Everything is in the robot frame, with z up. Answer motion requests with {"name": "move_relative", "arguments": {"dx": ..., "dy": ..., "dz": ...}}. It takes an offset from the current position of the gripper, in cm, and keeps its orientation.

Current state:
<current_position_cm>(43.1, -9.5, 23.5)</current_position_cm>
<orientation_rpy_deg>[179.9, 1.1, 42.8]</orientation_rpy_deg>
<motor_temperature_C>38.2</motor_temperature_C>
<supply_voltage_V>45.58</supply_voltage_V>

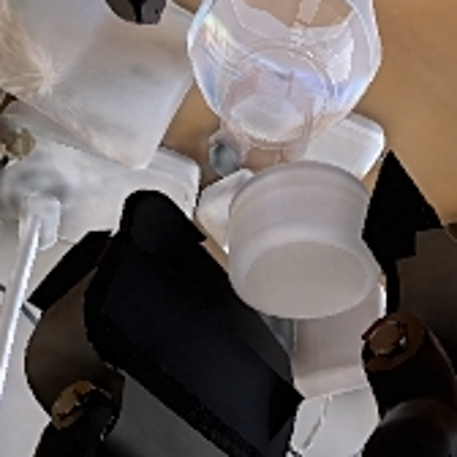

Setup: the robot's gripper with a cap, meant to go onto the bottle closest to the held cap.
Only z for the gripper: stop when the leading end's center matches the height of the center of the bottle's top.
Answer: {"name": "move_relative", "arguments": {"dx": 0.0, "dy": 0.0, "dz": -3.3}}
